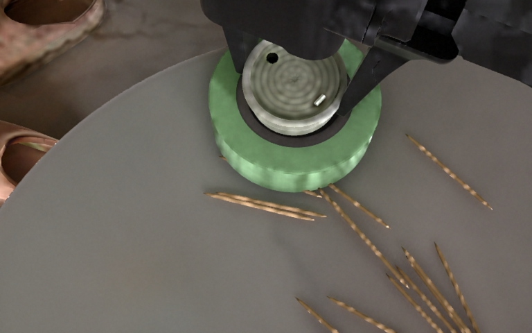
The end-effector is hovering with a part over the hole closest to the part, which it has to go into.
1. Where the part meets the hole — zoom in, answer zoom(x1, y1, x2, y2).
zoom(180, 20, 360, 200)
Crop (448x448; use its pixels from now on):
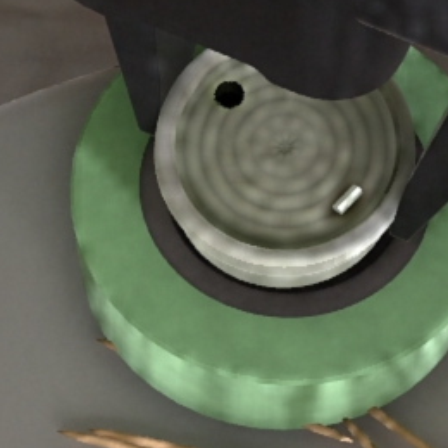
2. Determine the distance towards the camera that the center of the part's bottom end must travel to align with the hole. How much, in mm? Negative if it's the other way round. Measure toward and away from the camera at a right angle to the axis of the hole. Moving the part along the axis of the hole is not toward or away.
-4.5
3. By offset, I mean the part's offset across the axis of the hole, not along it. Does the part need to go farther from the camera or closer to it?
Farther from the camera, by 4.5 mm.
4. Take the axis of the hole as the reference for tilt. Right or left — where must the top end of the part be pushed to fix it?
It must be pushed to the right.
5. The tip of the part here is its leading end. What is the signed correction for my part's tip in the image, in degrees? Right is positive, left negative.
-2.0°
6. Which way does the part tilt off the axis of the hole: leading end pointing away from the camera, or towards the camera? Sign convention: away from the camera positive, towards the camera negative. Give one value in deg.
8.9
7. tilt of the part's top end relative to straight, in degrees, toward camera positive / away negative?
+8.9°
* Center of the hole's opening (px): (285, 184)
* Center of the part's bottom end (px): (283, 180)
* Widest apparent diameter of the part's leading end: 226 px
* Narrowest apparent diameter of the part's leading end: 211 px
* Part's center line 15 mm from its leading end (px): (284, 151)
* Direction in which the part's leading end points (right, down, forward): [0.04, 0.25, 0.97]
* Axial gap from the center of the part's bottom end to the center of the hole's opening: 9.2 mm
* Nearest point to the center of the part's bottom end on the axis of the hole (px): (288, 161)
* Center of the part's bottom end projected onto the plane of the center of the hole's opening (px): (281, 202)
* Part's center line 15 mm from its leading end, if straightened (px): (288, 141)
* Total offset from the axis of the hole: 4.5 mm
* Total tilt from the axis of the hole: 9.1 deg
